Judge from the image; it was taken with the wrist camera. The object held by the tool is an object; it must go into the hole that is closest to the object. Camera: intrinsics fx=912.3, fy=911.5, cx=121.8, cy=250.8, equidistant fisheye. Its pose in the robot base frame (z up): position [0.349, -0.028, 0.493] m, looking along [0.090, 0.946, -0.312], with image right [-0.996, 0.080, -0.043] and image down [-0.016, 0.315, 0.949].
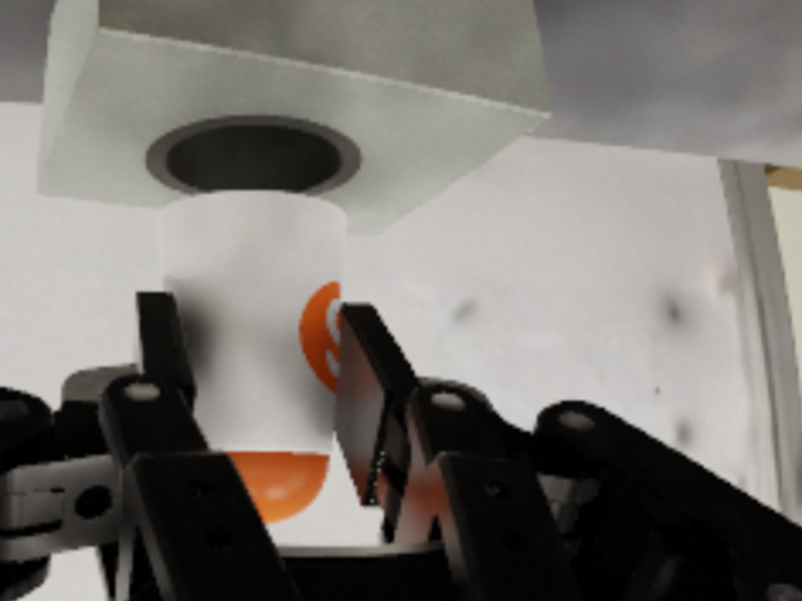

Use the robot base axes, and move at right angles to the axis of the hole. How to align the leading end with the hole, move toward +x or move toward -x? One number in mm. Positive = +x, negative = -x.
-1

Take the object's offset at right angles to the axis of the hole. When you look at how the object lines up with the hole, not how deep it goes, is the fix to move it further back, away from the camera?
Yes

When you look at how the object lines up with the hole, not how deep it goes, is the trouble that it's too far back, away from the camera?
No

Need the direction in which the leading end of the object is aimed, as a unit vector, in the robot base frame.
[0.00, -0.06, -1.00]

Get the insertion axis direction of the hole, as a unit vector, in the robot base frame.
[0.00, 0.00, -1.00]

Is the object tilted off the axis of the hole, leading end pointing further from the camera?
No

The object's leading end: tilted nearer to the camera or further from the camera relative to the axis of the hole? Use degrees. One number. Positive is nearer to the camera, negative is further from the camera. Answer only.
4

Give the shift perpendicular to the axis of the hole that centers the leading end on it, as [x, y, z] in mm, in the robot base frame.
[-1.1, 12.6, 0.0]
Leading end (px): (252, 220)
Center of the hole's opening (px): (253, 163)
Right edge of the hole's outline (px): (342, 163)
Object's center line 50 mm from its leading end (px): (247, 485)
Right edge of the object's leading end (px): (347, 220)
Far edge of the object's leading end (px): (252, 245)
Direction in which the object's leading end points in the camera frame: [0.04, -0.97, 0.25]
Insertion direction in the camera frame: [0.04, -0.95, 0.31]
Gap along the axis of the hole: 17 mm
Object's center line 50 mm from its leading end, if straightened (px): (249, 484)
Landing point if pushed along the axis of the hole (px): (251, 138)
